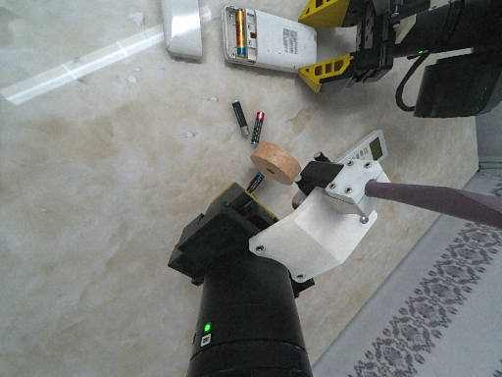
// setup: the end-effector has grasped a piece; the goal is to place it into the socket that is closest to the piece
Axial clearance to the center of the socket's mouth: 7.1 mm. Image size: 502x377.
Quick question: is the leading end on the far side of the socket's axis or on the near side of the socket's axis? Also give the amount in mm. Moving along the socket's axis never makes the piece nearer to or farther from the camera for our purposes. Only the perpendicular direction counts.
Unclear from this view: probably between 4.0 mm to the far side and 22.0 mm to the far side. I'd look again from closer, or from another side.

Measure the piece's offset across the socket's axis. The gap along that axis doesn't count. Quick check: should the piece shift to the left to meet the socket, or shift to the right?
It should shift to the right.

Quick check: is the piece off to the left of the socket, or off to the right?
It's off to the left.

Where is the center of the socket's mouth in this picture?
(270, 171)

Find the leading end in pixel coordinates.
(261, 174)

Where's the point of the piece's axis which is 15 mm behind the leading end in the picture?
(253, 184)

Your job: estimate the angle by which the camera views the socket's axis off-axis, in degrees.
75.5

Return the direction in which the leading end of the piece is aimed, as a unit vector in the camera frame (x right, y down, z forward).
[0.61, -0.79, 0.13]

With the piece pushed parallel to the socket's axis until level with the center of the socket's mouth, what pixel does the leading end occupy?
(265, 169)
